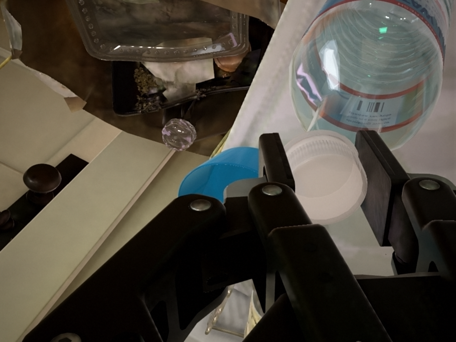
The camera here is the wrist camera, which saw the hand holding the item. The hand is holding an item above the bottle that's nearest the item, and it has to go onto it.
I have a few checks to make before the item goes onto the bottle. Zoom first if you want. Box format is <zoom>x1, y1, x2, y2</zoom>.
<zoom>240, 60, 430, 250</zoom>
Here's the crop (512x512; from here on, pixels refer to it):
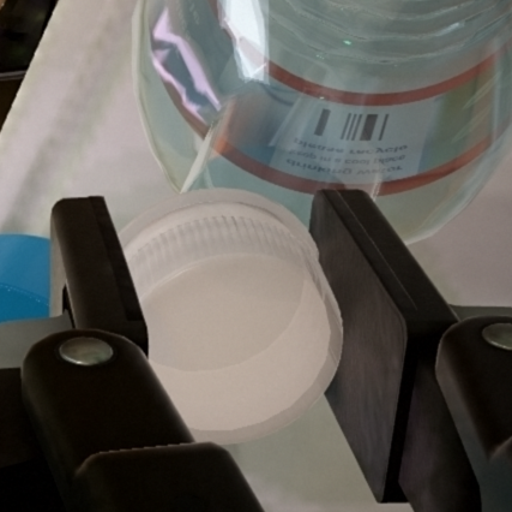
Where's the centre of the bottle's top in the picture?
(267, 228)
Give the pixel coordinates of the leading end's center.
(207, 290)
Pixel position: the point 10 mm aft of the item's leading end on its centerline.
(221, 333)
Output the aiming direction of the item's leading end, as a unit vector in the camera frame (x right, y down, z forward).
[-0.02, -0.51, 0.86]
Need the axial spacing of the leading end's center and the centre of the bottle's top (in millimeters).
15.6
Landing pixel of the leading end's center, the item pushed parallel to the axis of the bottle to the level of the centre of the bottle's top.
(234, 223)
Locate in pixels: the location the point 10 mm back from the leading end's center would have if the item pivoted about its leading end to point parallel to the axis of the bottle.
(187, 338)
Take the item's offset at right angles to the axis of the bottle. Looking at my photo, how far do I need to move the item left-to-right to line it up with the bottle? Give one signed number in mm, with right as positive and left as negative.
+4.3 mm
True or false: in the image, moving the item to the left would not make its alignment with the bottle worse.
False
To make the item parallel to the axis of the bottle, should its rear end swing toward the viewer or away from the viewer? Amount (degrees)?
12 degrees away
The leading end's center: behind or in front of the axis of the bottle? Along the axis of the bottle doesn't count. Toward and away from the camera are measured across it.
Behind
